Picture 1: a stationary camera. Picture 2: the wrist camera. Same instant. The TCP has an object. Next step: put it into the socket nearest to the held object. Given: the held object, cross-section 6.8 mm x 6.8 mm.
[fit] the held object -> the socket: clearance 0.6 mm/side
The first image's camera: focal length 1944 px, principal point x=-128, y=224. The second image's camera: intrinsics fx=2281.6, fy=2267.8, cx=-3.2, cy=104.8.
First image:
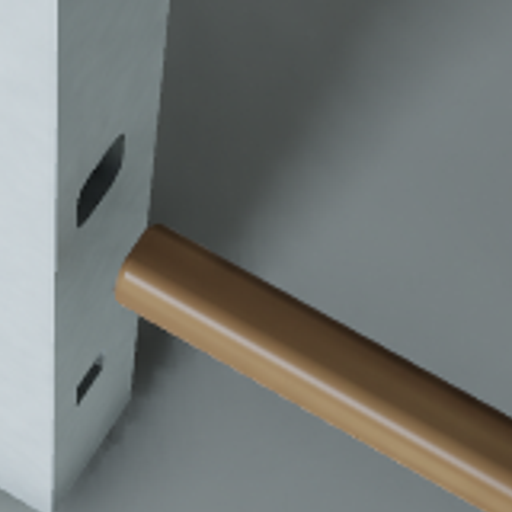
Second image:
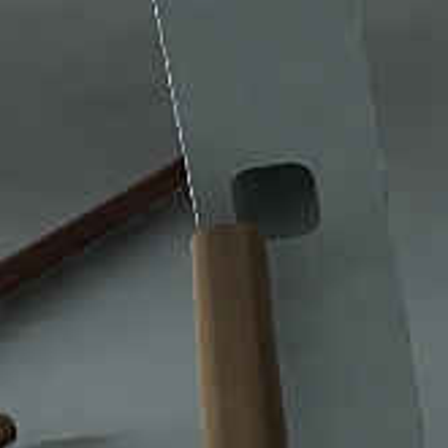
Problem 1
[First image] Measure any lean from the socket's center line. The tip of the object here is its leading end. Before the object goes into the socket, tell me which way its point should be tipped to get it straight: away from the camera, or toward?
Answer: Away
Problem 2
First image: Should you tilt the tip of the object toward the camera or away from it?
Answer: away
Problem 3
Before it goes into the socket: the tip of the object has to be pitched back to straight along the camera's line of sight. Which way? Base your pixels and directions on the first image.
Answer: Away from the lens
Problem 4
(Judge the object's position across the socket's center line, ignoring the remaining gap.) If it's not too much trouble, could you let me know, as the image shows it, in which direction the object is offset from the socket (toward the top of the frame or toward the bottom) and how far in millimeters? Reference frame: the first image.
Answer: Toward the bottom of the frame, 5 mm
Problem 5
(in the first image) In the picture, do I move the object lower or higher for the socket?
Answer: Move it higher in the picture.
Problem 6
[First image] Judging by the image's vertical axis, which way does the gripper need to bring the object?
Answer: Up
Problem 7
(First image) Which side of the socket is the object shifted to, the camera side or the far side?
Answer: The camera side, 1 mm.
